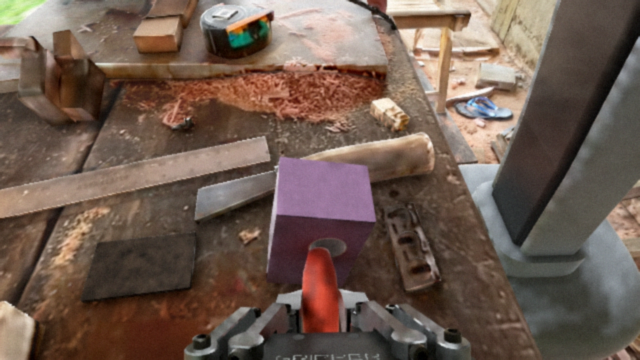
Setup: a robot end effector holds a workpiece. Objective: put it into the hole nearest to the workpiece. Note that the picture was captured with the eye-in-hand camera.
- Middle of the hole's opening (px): [327, 248]
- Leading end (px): [318, 252]
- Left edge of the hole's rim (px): [309, 249]
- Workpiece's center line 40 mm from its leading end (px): [320, 312]
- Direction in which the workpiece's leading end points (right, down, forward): [-0.03, -0.76, 0.65]
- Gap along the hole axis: 2.8 mm
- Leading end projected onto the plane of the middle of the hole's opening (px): [318, 248]
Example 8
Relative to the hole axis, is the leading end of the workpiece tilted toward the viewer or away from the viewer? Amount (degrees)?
0°
